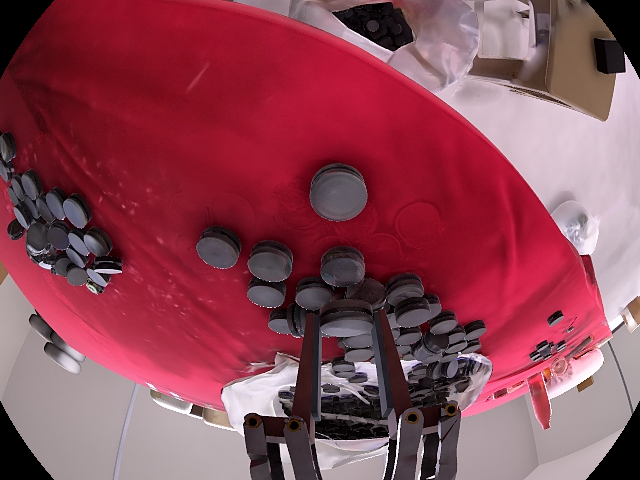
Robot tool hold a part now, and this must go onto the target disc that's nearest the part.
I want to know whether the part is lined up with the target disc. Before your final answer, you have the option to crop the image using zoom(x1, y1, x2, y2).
zoom(260, 210, 400, 350)
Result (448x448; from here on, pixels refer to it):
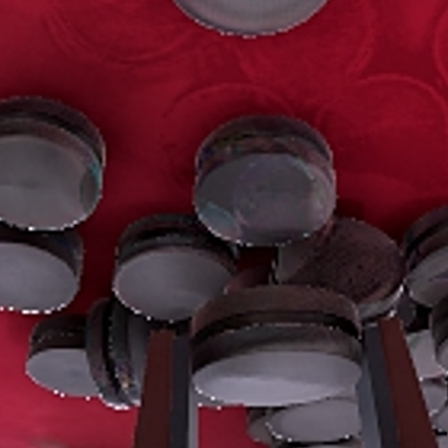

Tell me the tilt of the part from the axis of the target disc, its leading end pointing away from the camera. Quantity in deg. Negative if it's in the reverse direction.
-9.0

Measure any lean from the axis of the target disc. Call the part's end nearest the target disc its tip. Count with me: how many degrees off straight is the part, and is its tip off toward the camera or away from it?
9.0 degrees, toward the camera.

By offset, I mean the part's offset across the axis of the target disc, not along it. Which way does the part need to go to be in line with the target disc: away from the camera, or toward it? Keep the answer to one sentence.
It needs to go away from the camera.

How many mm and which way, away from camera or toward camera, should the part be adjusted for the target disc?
5 mm away from the camera.

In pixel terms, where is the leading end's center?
(274, 320)

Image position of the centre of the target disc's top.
(265, 203)

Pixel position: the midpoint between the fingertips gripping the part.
(276, 365)

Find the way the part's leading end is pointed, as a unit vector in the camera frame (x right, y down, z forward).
[0.00, -0.77, 0.64]

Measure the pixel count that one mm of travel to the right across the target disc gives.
4.3

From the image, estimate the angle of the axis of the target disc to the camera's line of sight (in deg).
49.0°

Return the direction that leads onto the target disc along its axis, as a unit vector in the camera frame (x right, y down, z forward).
[0.03, -0.66, 0.75]

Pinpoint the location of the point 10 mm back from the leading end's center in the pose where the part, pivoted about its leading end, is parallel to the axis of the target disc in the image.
(276, 363)

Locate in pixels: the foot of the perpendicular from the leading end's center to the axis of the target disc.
(272, 333)

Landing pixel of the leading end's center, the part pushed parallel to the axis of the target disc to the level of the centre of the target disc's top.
(267, 188)

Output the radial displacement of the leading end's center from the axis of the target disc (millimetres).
5 mm
